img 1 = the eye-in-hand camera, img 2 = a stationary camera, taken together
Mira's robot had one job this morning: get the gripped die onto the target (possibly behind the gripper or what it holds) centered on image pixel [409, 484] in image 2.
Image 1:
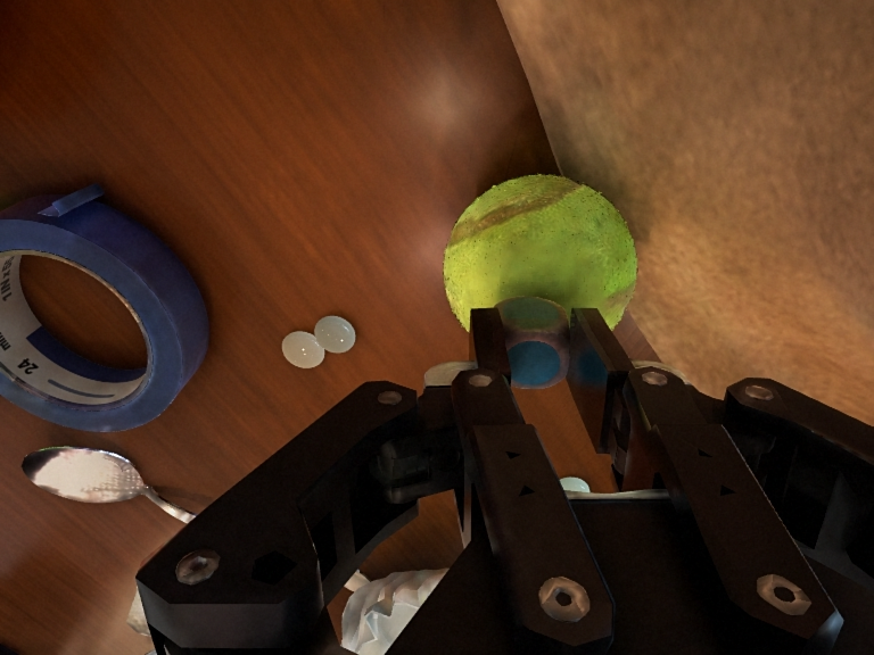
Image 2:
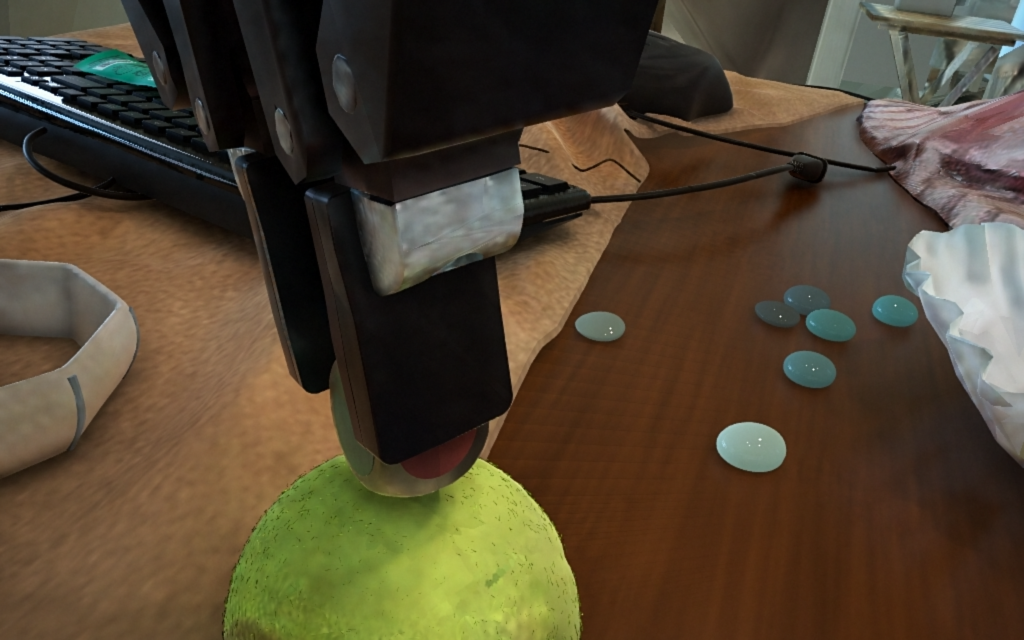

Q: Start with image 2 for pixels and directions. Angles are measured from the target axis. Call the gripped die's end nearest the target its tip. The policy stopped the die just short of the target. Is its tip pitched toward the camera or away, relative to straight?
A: Its tip is pitched toward the camera.

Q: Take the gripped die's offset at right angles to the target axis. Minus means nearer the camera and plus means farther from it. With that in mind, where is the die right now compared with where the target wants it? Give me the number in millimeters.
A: -2.3 mm

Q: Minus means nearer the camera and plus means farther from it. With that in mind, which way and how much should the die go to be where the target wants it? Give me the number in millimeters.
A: +2.3 mm

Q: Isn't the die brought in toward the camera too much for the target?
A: Yes

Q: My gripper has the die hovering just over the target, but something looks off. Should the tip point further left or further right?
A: Further left.

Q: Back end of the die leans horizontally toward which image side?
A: Left
